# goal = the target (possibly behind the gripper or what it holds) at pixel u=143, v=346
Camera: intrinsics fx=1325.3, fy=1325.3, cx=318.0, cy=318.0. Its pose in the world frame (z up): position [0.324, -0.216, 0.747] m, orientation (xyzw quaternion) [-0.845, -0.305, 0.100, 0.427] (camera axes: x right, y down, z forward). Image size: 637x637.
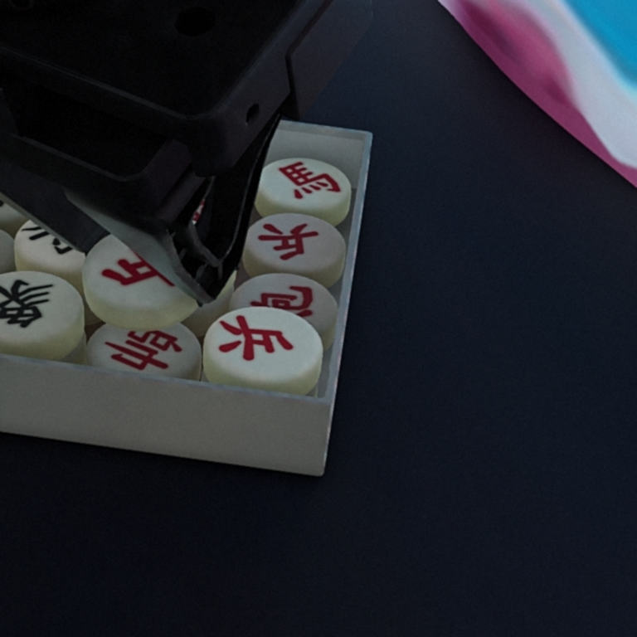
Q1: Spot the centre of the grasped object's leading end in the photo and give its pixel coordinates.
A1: [145, 292]
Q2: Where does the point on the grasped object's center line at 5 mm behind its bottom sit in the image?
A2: [144, 276]
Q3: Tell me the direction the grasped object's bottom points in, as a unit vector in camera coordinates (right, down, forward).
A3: [-0.02, 0.71, 0.71]
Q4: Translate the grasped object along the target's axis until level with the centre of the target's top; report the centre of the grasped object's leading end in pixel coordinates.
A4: [145, 346]
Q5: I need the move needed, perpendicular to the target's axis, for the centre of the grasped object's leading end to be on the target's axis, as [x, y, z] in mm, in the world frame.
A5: [-0.2, -0.2, 0.0]
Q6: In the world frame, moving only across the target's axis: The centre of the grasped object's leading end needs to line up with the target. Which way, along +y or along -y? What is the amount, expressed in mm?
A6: 0 mm
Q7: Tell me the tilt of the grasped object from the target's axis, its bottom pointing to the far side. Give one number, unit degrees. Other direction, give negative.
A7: 6.5
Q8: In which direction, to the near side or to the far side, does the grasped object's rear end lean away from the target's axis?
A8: near side
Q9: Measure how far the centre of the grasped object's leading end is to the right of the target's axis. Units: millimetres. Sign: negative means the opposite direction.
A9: 0
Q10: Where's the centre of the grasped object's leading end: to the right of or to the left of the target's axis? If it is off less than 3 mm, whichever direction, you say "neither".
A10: neither
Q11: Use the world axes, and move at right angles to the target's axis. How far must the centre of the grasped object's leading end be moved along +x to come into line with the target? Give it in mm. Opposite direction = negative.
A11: 0
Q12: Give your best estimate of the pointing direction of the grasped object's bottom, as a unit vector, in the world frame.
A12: [-0.02, 0.14, -0.99]
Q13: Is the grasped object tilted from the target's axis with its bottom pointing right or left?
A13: right
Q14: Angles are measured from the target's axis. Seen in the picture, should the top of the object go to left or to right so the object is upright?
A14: right
